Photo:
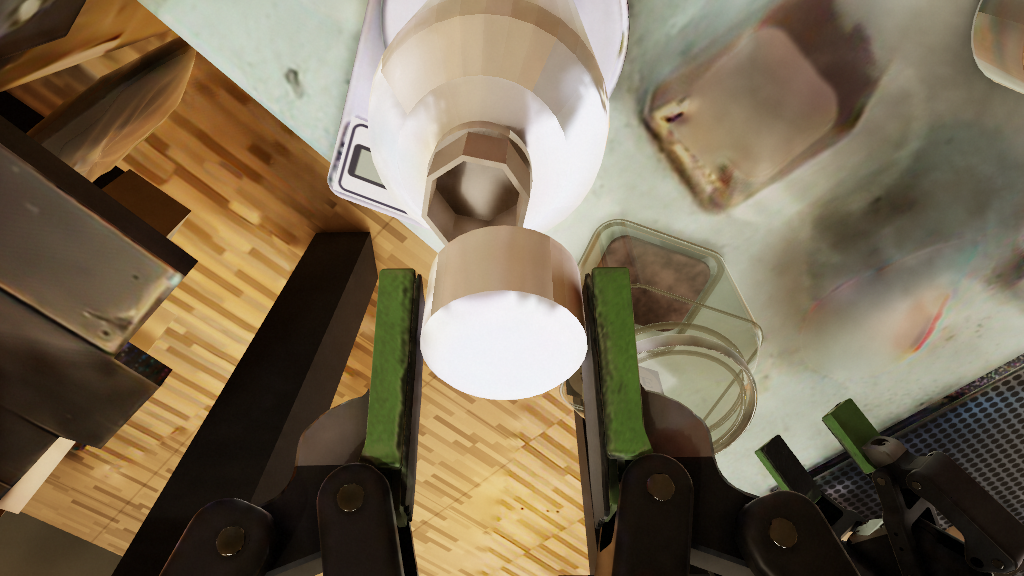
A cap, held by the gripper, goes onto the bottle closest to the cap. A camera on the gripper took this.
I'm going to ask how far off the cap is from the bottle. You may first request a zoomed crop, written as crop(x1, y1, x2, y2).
crop(370, 70, 720, 420)
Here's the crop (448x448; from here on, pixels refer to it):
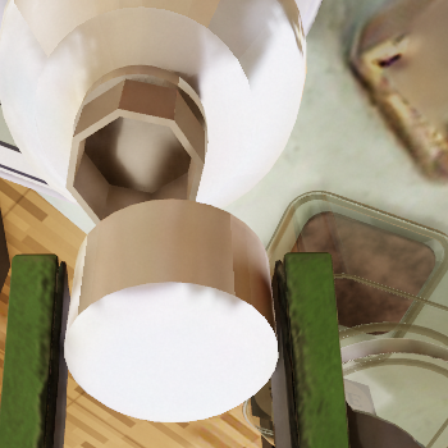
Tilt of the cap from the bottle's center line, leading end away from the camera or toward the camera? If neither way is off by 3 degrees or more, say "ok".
Toward
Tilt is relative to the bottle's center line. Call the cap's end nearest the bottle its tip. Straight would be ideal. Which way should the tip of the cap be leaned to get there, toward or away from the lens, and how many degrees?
Away from the lens, 12°
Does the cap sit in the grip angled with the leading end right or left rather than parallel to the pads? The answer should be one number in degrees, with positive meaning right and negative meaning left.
1
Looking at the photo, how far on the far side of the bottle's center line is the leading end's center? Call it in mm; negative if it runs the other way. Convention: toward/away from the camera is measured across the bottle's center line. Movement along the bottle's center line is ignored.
5.0
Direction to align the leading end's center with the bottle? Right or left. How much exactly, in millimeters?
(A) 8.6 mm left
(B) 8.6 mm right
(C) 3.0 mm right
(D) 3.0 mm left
A
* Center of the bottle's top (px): [134, 176]
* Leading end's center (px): [172, 273]
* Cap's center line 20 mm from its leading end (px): [171, 365]
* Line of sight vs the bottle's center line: 26 degrees
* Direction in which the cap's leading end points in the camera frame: [0.00, -0.71, 0.71]
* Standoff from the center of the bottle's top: 25.8 mm
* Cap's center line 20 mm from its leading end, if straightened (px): [169, 345]
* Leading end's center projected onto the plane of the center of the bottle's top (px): [175, 203]
